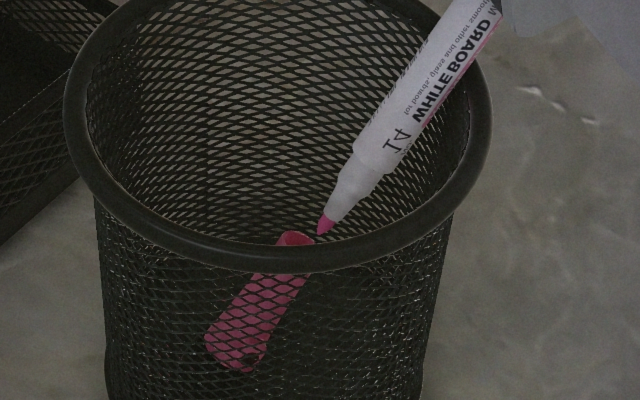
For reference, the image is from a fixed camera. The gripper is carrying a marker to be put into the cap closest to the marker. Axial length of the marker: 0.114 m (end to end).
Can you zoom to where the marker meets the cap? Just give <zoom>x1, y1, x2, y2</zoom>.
<zoom>230, 130, 400, 300</zoom>
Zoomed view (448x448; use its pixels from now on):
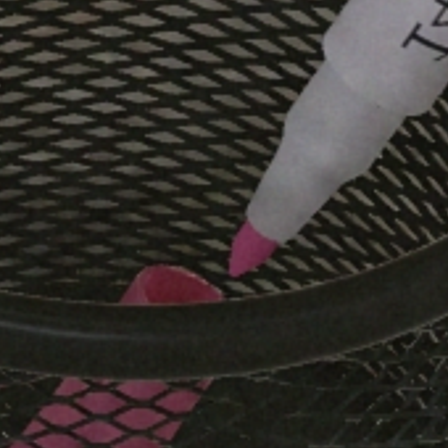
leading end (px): (232, 273)
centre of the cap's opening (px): (189, 307)
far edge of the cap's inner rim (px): (205, 285)
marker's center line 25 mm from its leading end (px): (381, 65)
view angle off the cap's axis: 59 degrees
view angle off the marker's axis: 60 degrees
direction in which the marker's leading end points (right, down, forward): [-0.50, 0.72, 0.48]
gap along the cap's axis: 4.9 mm
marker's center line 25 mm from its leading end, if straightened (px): (380, 66)
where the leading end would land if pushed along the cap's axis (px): (205, 312)
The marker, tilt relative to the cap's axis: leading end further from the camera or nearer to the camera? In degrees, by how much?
0 degrees
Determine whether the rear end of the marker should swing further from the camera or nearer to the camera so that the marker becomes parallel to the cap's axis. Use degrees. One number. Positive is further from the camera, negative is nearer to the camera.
0
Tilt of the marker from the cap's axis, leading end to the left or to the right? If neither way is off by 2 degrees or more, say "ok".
ok
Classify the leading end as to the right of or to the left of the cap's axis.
right
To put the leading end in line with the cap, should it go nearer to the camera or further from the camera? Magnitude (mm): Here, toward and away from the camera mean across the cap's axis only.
nearer, 0.7 mm
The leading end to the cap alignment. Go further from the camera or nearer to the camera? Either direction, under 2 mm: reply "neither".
neither
